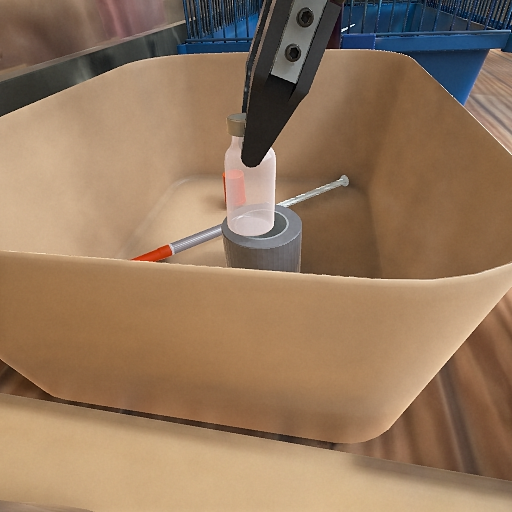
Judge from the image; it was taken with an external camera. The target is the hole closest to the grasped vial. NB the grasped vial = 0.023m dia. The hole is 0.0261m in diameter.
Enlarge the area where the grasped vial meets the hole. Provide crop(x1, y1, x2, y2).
crop(160, 120, 320, 280)
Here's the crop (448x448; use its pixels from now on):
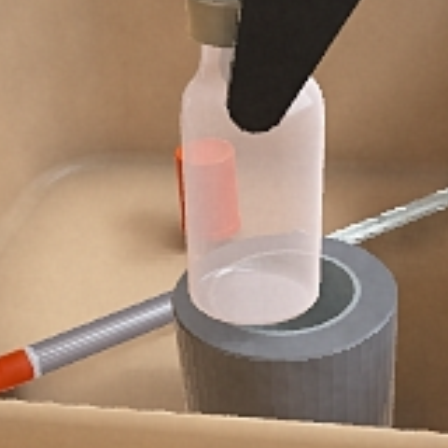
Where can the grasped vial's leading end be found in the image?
(254, 297)
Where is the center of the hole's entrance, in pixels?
(284, 289)
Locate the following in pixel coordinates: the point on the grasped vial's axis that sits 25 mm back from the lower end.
(252, 162)
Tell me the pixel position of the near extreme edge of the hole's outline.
(287, 331)
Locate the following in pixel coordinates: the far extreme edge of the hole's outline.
(281, 253)
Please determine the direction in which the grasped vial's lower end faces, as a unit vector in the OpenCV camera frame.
[0.00, 0.84, 0.54]
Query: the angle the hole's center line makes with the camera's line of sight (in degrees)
56 deg
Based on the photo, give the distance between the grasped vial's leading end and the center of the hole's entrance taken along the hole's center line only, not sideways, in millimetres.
2.8 mm
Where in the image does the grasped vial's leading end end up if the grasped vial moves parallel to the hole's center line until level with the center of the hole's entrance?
(255, 310)
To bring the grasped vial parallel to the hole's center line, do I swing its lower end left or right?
Right
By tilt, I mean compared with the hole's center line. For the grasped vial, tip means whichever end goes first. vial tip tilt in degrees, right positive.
-3
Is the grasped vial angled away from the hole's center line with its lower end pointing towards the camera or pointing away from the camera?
Towards
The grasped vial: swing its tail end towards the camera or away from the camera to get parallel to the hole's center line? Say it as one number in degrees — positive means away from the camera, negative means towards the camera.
-6
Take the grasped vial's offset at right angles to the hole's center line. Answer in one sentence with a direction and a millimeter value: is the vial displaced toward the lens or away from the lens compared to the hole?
It is displaced 6.1 mm toward the lens.
